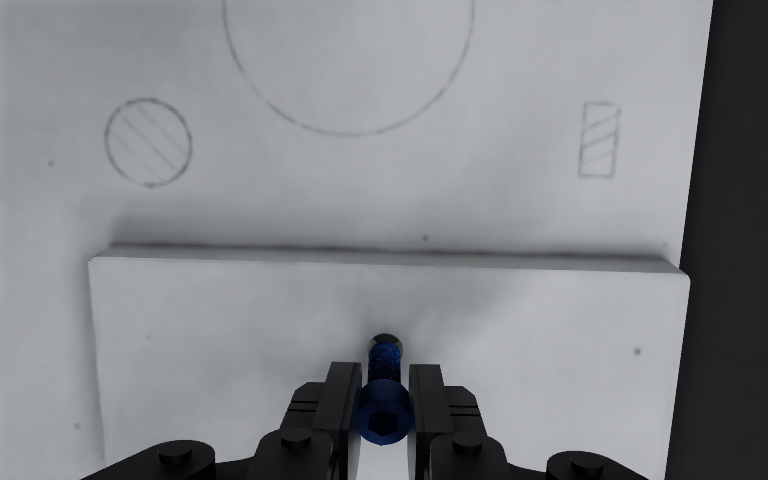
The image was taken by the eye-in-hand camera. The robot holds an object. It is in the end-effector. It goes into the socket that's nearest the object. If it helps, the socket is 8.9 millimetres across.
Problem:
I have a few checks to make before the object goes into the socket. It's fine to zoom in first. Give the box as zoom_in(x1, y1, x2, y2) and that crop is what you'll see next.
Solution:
zoom_in(340, 310, 470, 440)
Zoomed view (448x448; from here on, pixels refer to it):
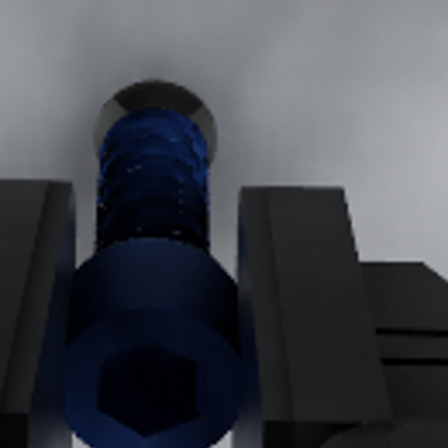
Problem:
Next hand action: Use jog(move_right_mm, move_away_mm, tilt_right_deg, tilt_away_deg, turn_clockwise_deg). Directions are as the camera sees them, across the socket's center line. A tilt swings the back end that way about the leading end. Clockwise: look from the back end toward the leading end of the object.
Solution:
jog(0.0, -0.1, -2, -9, 0)
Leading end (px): (154, 149)
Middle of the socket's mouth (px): (155, 139)
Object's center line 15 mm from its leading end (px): (151, 269)
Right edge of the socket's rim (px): (215, 144)
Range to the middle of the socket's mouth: 18.0 cm
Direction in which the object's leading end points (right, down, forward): [0.01, -0.39, 0.92]
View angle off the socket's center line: 23°
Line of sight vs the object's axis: 32°
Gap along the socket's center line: 2 mm
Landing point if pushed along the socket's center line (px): (154, 139)
